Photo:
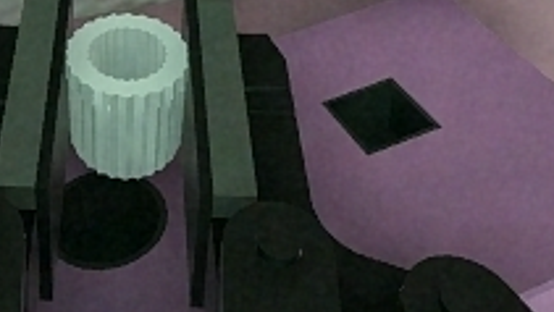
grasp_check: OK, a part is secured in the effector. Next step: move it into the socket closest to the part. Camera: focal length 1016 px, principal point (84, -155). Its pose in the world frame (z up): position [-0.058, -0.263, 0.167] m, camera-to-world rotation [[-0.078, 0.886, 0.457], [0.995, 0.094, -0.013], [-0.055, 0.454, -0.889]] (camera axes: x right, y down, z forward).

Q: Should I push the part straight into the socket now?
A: No. Tilt the part's back end 7° left and 4° farther from the camera, pivoting on its leading end. Shift the part 4.9 mm left and 0.8 mm farther from the camera. Then push it straight in.
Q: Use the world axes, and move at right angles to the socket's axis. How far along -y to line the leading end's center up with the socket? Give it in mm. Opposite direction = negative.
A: 4.9
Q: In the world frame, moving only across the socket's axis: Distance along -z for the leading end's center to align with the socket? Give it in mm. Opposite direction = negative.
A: 0.1
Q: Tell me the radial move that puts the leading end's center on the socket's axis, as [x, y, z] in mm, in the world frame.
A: [1.0, -4.9, -0.1]
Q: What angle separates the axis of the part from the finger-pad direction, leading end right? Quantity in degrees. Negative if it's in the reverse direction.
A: 0
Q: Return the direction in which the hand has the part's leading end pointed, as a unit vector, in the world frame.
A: [1.00, 0.08, -0.05]
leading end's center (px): (125, 143)
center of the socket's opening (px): (104, 217)
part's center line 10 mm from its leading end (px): (126, 92)
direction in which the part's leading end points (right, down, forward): [0.01, 0.87, 0.49]
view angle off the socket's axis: 44°
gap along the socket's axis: 14.7 mm
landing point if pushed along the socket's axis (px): (136, 215)
